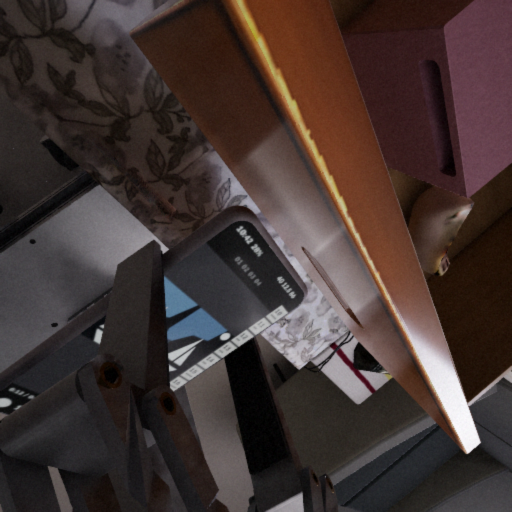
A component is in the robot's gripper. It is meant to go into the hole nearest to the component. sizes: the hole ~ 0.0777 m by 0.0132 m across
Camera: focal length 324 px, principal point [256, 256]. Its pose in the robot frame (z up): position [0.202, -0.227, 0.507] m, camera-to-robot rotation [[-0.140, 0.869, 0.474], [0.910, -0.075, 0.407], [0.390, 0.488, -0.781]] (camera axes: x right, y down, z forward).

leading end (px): [282, 252]
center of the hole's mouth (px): [439, 125]
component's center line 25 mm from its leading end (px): [243, 279]
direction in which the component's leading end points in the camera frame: [0.81, -0.58, -0.08]
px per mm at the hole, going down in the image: 1.7
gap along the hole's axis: 118 mm
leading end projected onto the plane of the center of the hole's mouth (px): [461, 104]
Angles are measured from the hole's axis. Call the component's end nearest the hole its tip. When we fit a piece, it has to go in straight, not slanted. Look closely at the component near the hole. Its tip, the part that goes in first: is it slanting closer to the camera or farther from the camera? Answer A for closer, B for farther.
A
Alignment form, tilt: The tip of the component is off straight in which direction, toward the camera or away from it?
The tip is off straight by 3.7° toward the camera.
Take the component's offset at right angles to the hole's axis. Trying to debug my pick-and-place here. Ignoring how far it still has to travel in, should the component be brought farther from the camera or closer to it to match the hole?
Farther
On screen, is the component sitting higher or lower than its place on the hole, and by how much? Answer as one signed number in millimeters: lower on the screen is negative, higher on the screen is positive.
+1 mm
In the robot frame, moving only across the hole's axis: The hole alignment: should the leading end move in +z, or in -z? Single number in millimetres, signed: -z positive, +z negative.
+17
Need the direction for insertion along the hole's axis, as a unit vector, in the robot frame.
[-0.67, 0.74, 0.00]
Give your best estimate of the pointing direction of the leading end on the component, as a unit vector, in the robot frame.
[-0.65, 0.75, 0.10]
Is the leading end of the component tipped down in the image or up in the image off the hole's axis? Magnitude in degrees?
4.4° down
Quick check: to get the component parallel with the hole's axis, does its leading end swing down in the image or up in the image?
up
